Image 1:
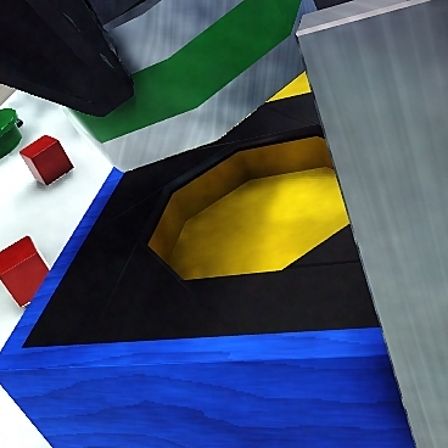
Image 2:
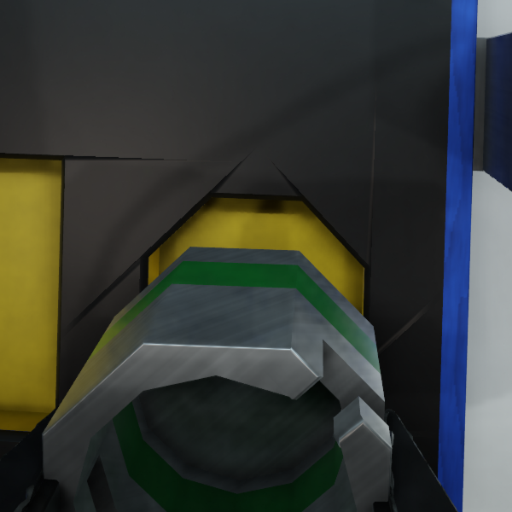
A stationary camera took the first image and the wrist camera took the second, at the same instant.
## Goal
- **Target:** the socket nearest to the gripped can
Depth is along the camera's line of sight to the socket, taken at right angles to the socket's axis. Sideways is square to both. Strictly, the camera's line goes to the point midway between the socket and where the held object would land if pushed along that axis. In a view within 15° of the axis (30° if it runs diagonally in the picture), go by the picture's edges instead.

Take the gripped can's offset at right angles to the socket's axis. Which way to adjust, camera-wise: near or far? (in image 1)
Far.
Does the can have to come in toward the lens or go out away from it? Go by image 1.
out
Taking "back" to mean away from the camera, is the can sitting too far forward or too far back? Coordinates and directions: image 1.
too far forward
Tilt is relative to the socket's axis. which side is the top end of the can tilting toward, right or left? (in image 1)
left
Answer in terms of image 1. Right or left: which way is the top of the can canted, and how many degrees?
Left, 8 degrees
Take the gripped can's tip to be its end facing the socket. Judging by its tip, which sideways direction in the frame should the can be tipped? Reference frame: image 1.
Left
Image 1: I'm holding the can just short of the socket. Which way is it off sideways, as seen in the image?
Left.
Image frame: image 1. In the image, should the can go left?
No
